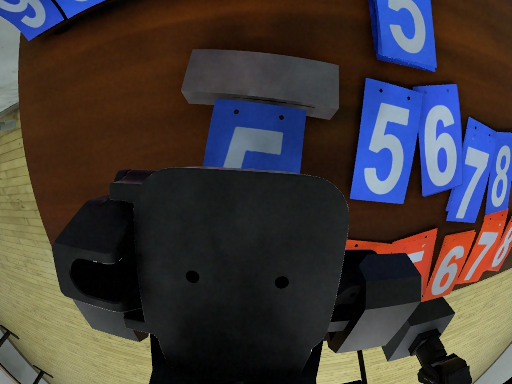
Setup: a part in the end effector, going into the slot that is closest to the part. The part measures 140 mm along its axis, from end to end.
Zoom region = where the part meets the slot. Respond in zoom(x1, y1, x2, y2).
zoom(140, 0, 360, 220)
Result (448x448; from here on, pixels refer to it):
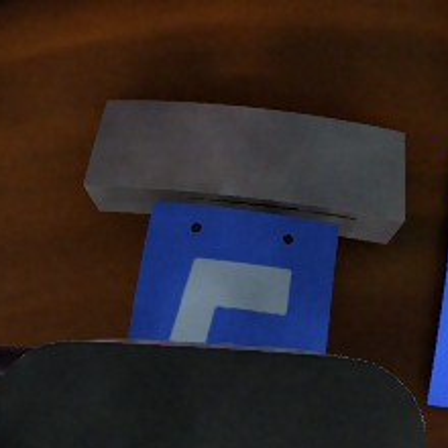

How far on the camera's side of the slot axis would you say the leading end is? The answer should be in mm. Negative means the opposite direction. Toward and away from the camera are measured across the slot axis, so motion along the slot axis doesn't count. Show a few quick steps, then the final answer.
Leading end at (245, 208), slot at (265, 205)
Gap along the axis ≈ 4.0 mm
Pushed straight in, it lands at (246, 200)
Its miss has a component of 2.9 px closer to the camera
Scale that way ≈ 1.05 px/mm
Offset = 2.9 / 1.05 = 2.8 mm
=> 2.8

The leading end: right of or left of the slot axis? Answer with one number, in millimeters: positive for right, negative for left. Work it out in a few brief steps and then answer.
Leading end at (245, 208), slot at (265, 205)
Gap along the axis ≈ 4.0 mm
Pushed straight in, it lands at (246, 200)
Its miss has a component of 19.3 px left
Scale that way ≈ 2.38 px/mm
Offset = 19.3 / 2.38 = 8.1 mm
=> -8.1

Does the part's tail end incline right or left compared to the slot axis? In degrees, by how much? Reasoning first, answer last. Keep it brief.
Leading end at (245, 208)
50 mm back along its center line: (231, 323)
If it were straight, that would be at (230, 323)
The difference has a component of 1.3 px right
At about 2.57 px/mm, that's 1.3 / 2.57 = 0.5 mm
Its tail end leans asin(0.5 / 50) = 1° that way, so its leading end points left
=> Right, 1°
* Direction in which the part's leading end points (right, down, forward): [0.11, -0.99, 0.09]
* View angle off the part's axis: 63°
